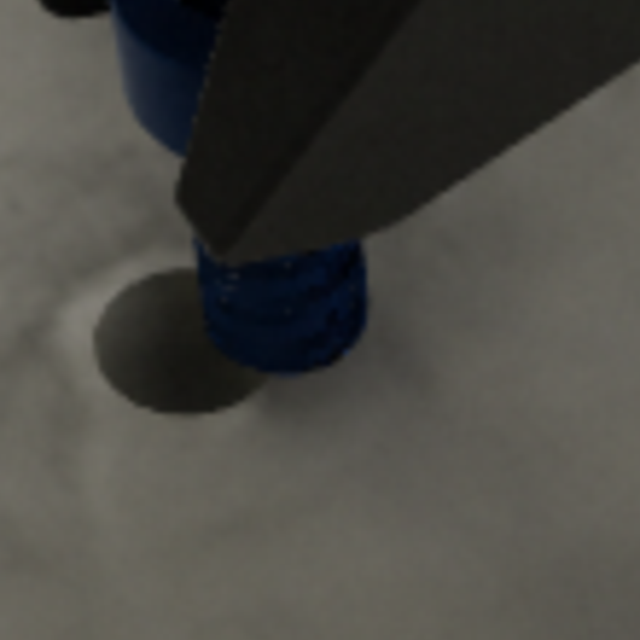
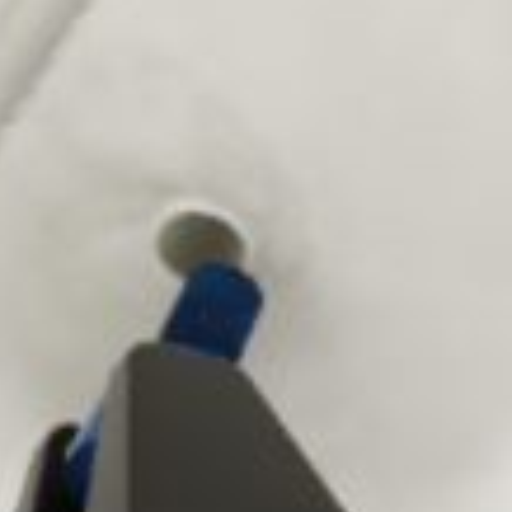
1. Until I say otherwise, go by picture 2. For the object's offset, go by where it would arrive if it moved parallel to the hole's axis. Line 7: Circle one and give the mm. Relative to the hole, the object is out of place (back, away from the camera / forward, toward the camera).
Back, away from the camera, 3.3 mm
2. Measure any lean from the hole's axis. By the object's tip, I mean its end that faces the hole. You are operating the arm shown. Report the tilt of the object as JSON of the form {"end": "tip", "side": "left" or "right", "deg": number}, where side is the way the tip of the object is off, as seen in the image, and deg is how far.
{"end": "tip", "side": "right", "deg": 6}
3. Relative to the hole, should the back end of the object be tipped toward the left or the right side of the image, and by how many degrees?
Toward the right side, 6 degrees
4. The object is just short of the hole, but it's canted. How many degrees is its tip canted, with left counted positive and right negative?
-6°
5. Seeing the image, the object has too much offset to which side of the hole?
The right
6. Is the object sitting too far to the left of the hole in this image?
No
